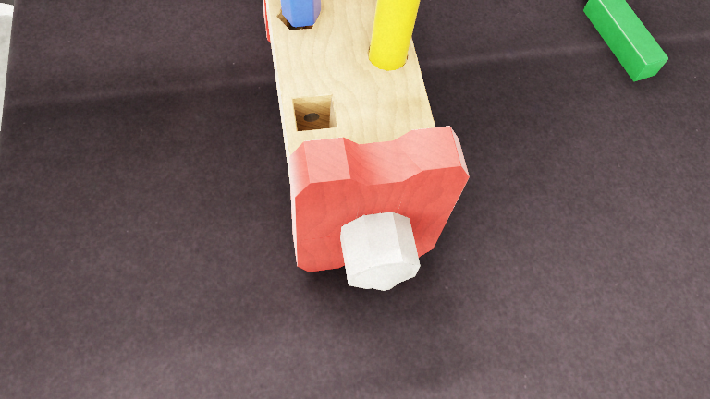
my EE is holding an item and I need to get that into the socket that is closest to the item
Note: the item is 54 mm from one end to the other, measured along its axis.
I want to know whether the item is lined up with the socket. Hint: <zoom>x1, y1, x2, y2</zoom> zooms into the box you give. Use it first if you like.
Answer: <zoom>240, 0, 340, 100</zoom>
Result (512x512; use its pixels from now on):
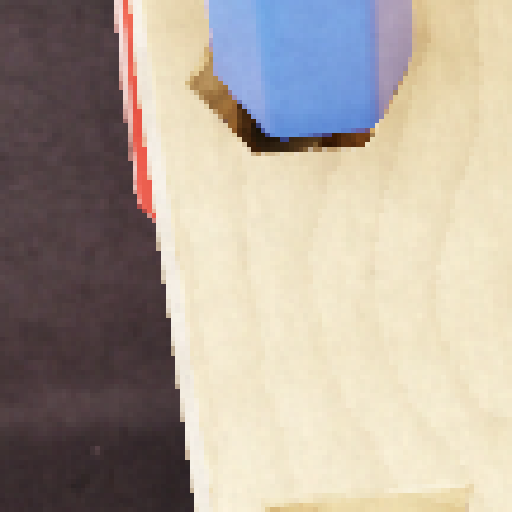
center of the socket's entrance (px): (296, 76)
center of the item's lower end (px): (314, 59)
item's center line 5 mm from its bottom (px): (311, 25)
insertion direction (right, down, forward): [-0.07, 0.44, 0.89]
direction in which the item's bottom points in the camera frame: [-0.04, 0.26, 0.96]
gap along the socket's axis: 2 mm
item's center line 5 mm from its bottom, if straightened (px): (313, 15)
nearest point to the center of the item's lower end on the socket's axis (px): (295, 57)

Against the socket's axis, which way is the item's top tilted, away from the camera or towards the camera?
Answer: towards

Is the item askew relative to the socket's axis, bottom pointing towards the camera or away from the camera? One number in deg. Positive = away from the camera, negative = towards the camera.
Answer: 11

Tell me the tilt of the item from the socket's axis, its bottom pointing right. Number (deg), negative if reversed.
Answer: 2
